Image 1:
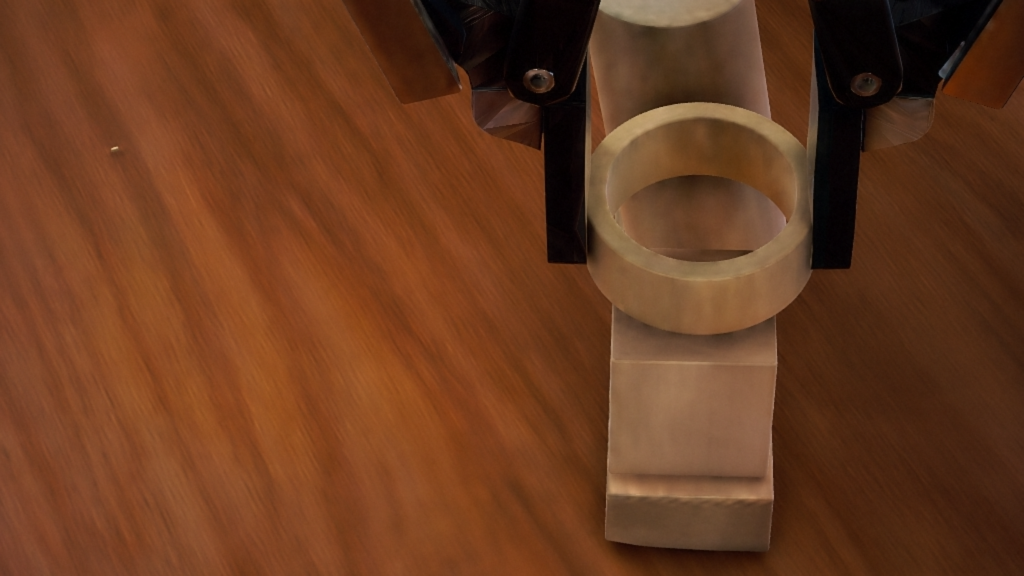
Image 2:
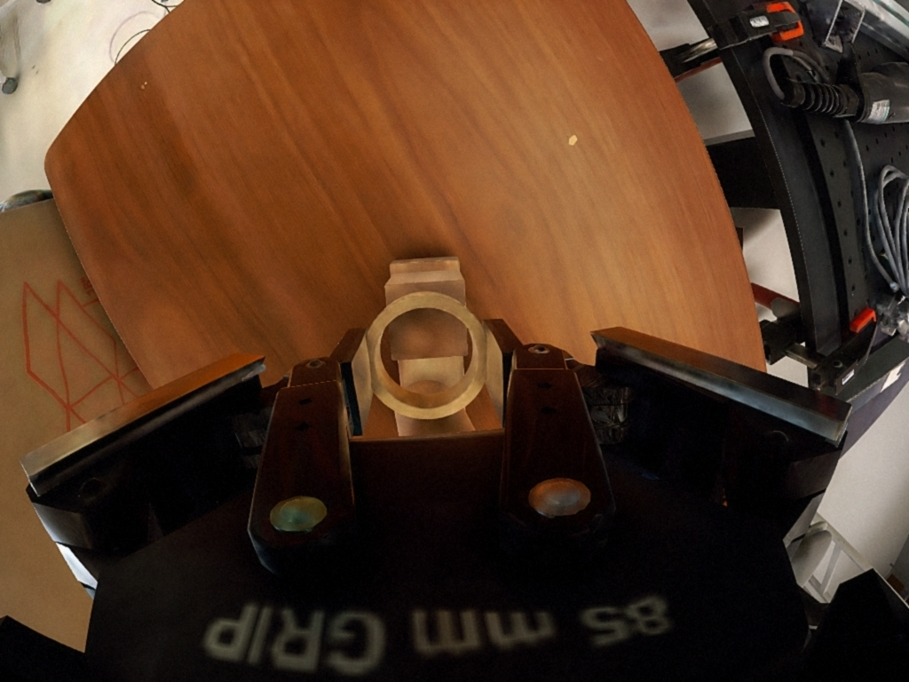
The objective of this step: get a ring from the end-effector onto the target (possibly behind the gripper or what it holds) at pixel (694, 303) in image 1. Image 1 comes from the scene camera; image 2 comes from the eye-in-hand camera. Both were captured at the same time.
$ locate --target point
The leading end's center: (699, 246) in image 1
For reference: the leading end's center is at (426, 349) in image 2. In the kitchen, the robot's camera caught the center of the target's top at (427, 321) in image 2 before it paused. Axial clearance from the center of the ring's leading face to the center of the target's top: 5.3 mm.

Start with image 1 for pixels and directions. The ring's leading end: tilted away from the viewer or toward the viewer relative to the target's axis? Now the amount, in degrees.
Away, 7°
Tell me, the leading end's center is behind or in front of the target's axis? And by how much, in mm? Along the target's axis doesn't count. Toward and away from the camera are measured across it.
Behind, 9 mm
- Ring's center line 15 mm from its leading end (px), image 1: (701, 188)
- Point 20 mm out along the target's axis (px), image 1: (698, 217)
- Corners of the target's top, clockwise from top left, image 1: (612, 245), (774, 248), (779, 363), (611, 360)
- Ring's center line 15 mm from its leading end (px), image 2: (426, 359)
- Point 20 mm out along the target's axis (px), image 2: (426, 337)
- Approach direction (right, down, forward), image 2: [-0.06, -0.30, 0.95]
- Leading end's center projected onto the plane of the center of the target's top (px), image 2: (426, 344)
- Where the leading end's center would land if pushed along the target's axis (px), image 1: (698, 268)
